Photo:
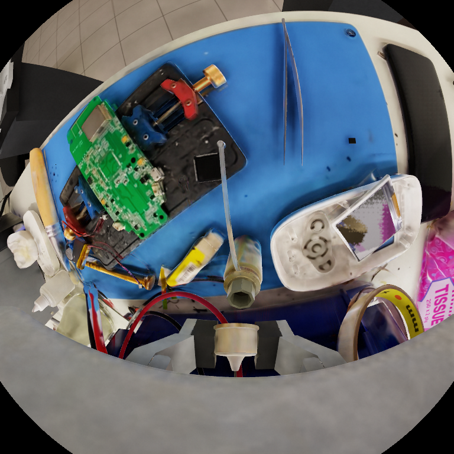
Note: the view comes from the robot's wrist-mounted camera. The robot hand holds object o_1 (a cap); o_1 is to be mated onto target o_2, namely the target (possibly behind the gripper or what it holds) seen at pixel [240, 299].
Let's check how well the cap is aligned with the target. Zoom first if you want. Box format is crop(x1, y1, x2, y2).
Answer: crop(160, 250, 320, 410)
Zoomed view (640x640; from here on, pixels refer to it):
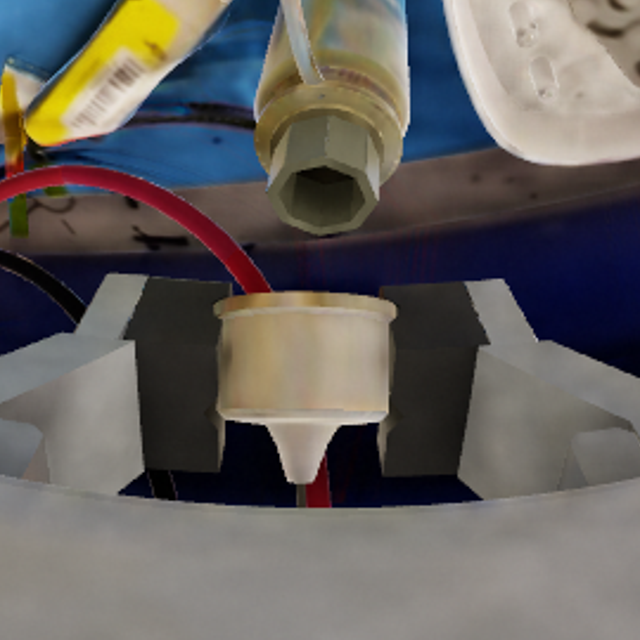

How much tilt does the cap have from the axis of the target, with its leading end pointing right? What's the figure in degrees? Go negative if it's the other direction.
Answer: -6

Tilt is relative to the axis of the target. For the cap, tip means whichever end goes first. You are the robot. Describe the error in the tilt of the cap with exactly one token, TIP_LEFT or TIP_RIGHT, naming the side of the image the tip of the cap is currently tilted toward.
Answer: TIP_LEFT

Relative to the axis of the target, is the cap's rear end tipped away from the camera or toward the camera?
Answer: away

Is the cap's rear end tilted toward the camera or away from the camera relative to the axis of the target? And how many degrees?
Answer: away, 26°

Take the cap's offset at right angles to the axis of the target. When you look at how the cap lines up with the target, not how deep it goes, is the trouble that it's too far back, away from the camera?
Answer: Yes

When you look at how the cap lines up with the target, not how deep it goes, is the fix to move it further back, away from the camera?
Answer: No

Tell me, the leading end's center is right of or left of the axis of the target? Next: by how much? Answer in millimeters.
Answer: left, 0.3 mm
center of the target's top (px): (321, 198)
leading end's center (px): (305, 310)
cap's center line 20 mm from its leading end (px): (300, 488)
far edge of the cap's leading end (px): (299, 326)
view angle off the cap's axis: 79°
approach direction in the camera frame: [0.14, -0.37, 0.92]
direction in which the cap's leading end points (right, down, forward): [0.04, -0.75, 0.67]
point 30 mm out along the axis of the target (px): (294, 404)
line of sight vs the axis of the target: 44°
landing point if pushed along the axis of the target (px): (318, 208)
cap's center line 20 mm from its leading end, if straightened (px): (282, 470)
